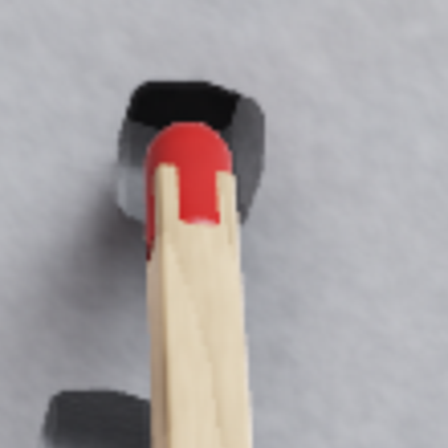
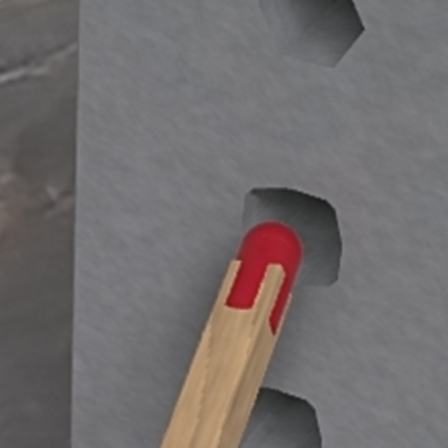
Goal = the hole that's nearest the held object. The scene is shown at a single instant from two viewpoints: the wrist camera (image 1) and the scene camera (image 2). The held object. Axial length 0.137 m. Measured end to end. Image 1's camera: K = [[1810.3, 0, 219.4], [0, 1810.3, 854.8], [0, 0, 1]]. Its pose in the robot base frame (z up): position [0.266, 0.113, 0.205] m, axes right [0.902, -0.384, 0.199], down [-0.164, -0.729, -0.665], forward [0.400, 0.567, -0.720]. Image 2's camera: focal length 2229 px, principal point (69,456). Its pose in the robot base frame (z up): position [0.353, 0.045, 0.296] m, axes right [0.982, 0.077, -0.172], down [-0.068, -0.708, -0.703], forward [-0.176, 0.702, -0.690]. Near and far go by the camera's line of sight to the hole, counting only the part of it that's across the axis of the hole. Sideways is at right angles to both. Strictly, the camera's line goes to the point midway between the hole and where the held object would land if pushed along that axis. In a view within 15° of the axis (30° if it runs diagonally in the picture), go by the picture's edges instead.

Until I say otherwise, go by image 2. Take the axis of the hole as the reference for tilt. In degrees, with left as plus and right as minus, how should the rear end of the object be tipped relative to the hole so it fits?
+18.2°
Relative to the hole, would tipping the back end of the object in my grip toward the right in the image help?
No
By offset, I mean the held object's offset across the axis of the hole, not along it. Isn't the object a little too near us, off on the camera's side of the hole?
Yes
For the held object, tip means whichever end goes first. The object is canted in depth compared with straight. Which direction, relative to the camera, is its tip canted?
Toward the camera
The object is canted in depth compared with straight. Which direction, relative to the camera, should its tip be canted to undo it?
Away from the camera
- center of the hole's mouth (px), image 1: (190,158)
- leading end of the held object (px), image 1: (186,139)
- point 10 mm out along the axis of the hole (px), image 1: (193,193)
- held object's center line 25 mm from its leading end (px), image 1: (197,360)
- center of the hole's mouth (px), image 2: (291,237)
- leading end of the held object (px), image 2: (280,228)
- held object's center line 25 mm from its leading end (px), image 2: (213,408)
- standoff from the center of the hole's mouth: 1.5 mm
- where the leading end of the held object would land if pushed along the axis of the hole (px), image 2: (285,222)
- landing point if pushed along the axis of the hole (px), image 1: (186,134)
